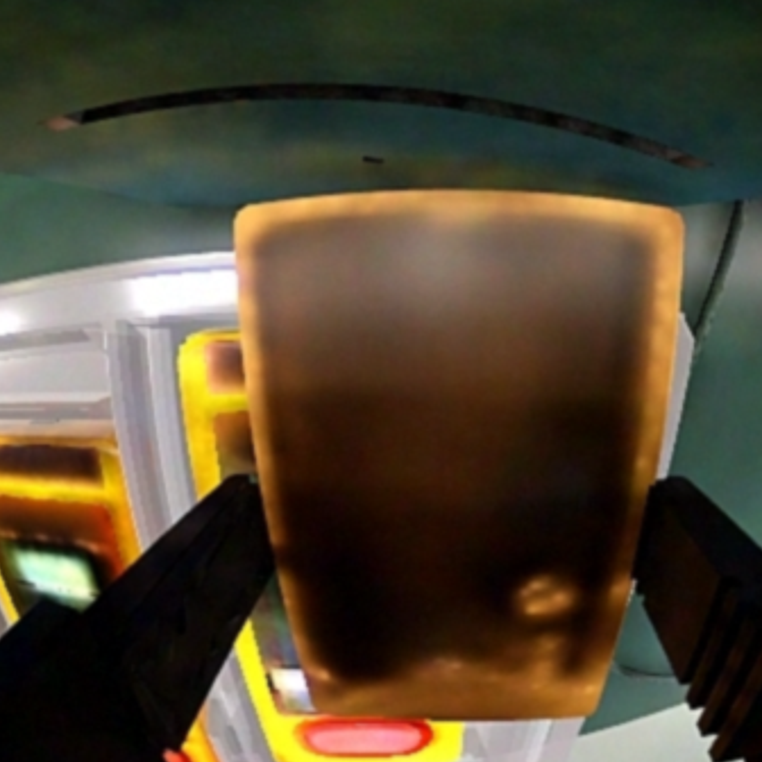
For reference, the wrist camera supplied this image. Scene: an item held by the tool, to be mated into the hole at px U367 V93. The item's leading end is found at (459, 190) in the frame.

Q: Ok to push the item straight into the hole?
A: No. Tilt the item's rear end 6 degrees left, pivoting on its leading end. Turn it 9 degrees clockwise, as seen from its rear end. Shift the item 9.7 mm left and 17.2 mm to the near side. Then push it straight in.
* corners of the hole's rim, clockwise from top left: (61, 116), (687, 154), (667, 160), (81, 124)
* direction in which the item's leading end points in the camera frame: [0.00, -0.92, -0.39]
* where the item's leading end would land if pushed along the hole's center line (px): (463, 152)
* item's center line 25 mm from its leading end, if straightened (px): (437, 395)
